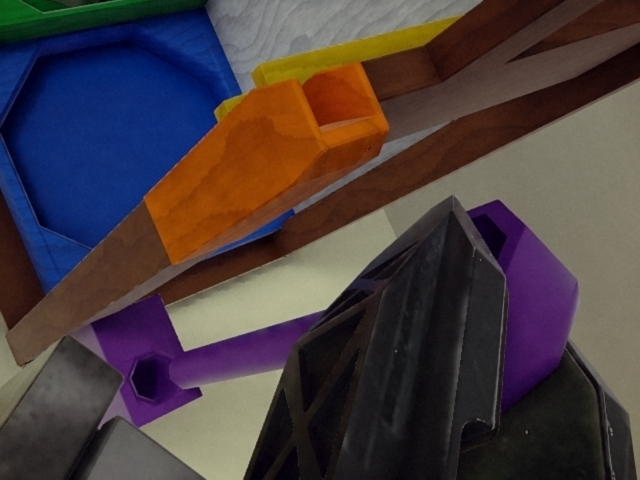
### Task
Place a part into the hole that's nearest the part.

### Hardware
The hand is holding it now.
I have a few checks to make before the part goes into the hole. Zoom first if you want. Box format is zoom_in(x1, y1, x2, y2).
zoom_in(120, 300, 280, 460)
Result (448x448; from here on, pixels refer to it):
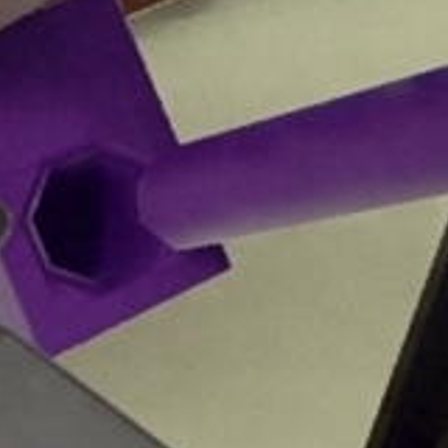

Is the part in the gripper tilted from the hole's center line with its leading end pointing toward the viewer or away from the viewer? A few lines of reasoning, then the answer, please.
Leading end at (172,200)
30 mm back along its center line: (329,161)
If it were straight, that would be at (297,164)
The difference has a component of 32.7 px away from the viewer
At about 11.61 px/mm, that's 32.7 / 11.61 = 2.8 mm
Its back end leans asin(2.8 / 30) = 5° that way, so its leading end points toward the viewer
So: toward

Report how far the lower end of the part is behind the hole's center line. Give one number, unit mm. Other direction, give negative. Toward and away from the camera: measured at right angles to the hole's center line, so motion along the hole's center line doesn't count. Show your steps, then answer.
Leading end at (172,200), hole at (99,215)
Gap along the axis ≈ 7.3 mm
Pushed straight in, it lands at (146,208)
Its miss has a component of 47.7 px away from the viewer
Scale that way ≈ 10.43 px/mm
Offset = 47.7 / 10.43 = 4.6 mm
So: 4.6
